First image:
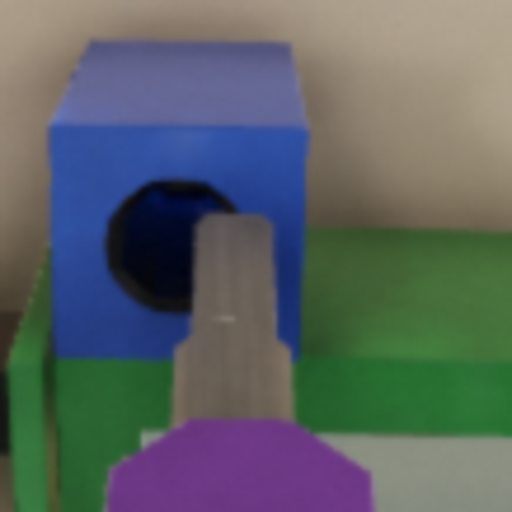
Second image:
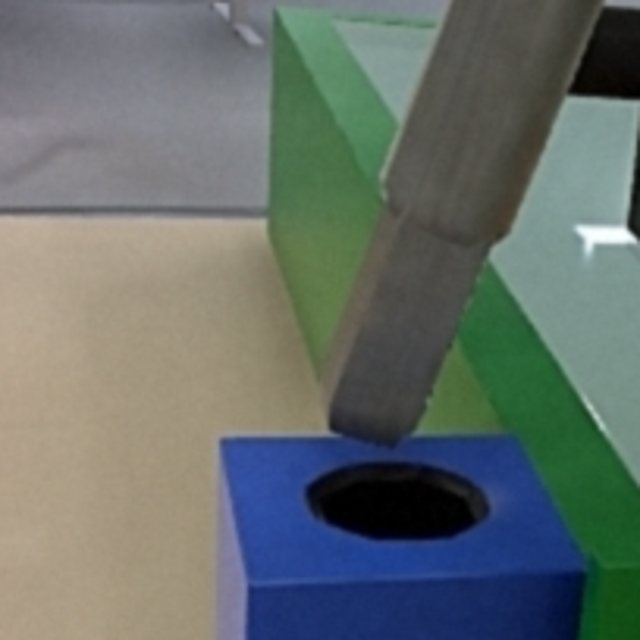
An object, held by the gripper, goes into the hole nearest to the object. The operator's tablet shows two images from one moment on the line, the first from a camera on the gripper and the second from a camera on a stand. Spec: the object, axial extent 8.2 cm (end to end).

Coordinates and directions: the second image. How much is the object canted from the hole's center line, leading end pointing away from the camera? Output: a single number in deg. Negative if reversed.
-3

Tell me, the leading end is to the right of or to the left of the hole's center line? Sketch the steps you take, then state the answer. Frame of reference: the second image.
Leading end at [356, 428], hole at [398, 499]
Gap along the axis ≈ 4.2 mm
Pushed straight in, it lands at [354, 470]
Its miss has a component of 45.7 px to the left
Scale that way ≈ 11.52 px/mm
Offset = 45.7 / 11.52 = 4.0 mm
Answer: left

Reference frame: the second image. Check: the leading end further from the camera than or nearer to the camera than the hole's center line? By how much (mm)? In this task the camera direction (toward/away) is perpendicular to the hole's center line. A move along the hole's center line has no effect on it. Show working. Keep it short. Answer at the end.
The second image: leading end at [356, 428], hole at [398, 499]
The first image: leading end at [234, 235], hole at [177, 247]
Let g be the gap along the axis, d the offset away from the second image's camera, and s the offset to the right in the second image
s ≈ -4.0 mm
In the second image it looks 6.2 mm out along the axis: 0.9 g + 0.44 d + 0.01 s = 6.2
In the first image it looks 5.9 mm across the axis (right is positive): 1.0 d - 0.09 s = 5.9
Solving: g = 4.2 mm, d = 5.5 mm
Answer: further, 5.5 mm
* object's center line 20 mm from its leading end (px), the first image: [232, 354]
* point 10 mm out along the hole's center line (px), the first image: [173, 278]
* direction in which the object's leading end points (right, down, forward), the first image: [-0.03, -0.67, 0.74]
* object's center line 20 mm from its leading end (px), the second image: [436, 226]
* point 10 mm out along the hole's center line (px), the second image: [405, 396]
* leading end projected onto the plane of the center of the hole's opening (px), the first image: [233, 223]
